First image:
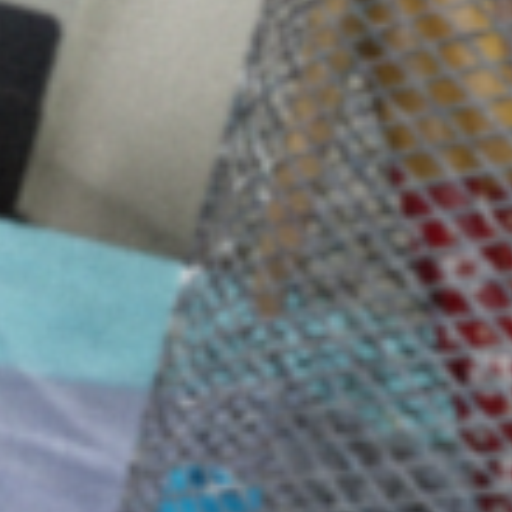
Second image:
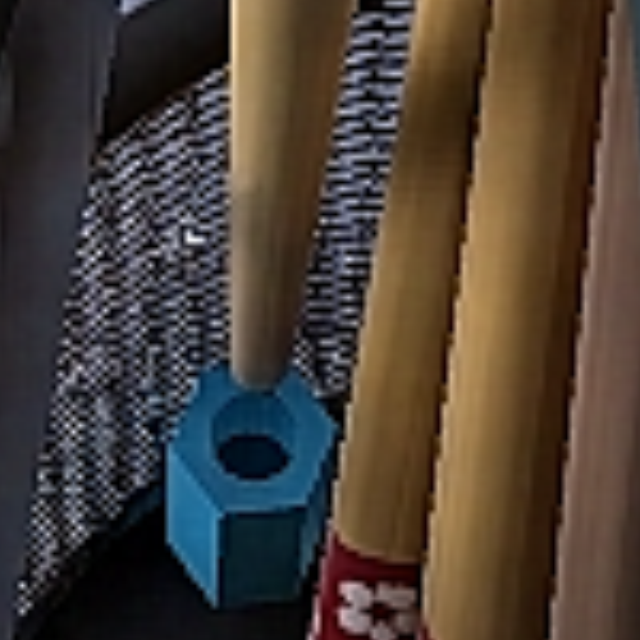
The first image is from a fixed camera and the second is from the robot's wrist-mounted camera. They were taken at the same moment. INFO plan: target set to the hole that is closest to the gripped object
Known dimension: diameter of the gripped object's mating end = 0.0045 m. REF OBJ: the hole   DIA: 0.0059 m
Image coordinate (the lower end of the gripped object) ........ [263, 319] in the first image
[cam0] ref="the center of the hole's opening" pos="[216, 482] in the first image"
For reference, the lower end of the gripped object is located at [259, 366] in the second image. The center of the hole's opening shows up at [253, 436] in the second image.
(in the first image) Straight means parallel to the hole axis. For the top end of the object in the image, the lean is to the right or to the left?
left
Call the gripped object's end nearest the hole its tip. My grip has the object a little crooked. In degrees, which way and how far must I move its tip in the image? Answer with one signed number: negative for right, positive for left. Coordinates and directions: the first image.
4°
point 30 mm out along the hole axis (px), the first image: [303, 210]
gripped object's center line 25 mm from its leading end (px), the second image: [271, 240]
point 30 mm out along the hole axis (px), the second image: [261, 331]
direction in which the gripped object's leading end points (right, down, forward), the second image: [0.03, 0.49, 0.87]
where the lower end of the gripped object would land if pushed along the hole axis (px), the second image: [254, 428]
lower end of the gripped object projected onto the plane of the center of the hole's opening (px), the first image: [212, 480]
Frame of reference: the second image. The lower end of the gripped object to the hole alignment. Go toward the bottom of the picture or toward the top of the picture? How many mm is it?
1 mm down
